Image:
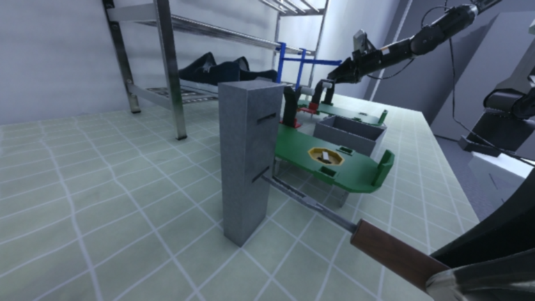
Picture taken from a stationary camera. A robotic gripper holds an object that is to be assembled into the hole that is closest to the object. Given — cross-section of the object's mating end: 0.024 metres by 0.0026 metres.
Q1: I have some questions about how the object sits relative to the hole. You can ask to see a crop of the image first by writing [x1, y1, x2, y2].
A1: [220, 110, 390, 280]
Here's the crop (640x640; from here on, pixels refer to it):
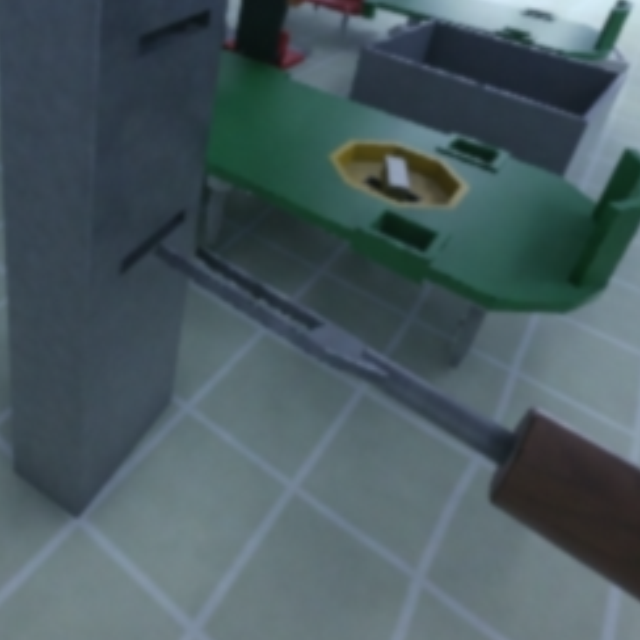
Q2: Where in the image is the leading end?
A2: (178, 249)
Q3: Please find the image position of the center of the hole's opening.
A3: (155, 239)
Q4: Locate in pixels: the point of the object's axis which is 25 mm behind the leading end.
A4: (271, 306)
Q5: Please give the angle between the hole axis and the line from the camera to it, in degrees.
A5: 66 deg
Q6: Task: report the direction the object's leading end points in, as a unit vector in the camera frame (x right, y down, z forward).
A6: [-0.78, -0.40, 0.48]
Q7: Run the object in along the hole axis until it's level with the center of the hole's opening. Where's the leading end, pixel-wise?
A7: (155, 239)
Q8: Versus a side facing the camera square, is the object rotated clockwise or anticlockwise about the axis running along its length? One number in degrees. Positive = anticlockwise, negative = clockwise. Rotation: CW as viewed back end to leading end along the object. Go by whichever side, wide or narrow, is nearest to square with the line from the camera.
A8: +12
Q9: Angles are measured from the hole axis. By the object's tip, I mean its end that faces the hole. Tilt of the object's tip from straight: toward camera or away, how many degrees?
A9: Away, 3°
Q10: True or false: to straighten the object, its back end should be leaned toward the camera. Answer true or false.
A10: false
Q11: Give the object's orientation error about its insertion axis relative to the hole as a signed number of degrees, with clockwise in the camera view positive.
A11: 31°
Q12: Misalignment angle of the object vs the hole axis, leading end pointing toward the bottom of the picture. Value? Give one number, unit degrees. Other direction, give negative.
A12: -5
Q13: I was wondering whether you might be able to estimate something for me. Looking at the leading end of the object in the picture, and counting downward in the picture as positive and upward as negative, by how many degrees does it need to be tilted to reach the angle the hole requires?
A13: +5°
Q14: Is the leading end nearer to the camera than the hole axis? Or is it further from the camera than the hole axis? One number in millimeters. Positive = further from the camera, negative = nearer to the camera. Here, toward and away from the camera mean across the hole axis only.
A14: +0.2
